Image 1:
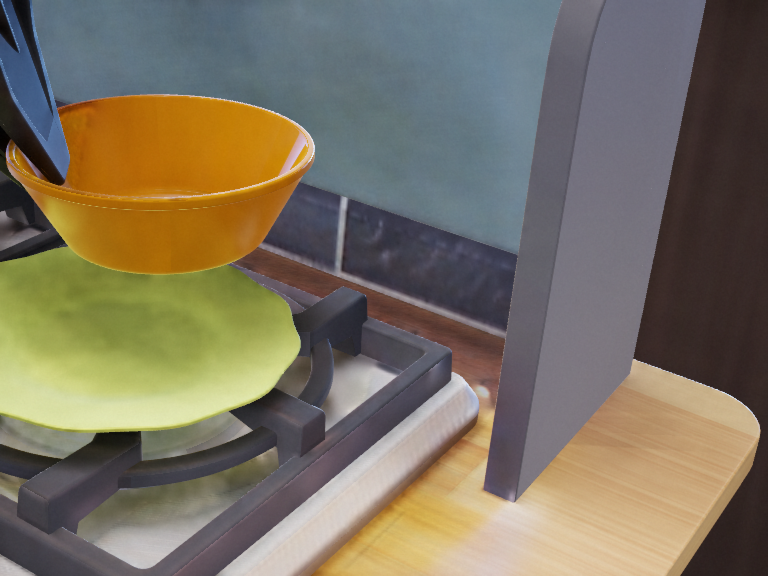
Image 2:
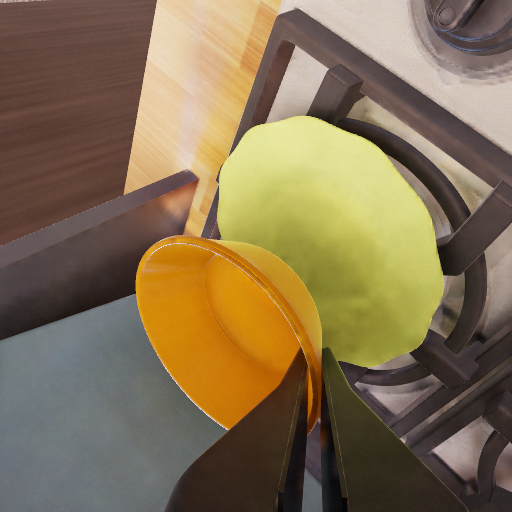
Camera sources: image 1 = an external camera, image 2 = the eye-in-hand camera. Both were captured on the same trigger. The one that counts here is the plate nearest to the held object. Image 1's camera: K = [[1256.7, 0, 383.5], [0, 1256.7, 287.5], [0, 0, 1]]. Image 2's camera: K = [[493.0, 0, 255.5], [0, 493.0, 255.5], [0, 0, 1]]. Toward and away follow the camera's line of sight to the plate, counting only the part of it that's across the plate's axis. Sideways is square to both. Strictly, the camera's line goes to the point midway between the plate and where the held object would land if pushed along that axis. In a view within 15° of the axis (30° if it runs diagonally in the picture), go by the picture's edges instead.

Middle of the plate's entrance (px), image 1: (128, 325)
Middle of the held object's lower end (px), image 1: (166, 235)
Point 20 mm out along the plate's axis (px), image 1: (127, 258)
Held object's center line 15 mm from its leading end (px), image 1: (164, 183)
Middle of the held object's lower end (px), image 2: (262, 307)
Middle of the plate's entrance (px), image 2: (308, 255)
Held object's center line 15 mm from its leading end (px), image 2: (237, 328)
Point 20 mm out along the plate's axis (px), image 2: (276, 277)
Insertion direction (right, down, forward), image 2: [0.64, -0.40, 0.66]
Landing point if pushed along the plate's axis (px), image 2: (294, 283)
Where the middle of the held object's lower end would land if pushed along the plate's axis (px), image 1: (166, 302)
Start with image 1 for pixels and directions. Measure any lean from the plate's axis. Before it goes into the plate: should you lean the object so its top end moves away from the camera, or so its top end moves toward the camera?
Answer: toward
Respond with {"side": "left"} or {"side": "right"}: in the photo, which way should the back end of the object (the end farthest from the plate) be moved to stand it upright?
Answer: {"side": "right"}
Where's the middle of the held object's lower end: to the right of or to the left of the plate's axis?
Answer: Right
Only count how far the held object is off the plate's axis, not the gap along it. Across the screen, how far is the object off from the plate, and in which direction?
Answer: 10 mm to the right
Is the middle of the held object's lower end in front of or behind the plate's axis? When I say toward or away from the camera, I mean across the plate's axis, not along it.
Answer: Behind
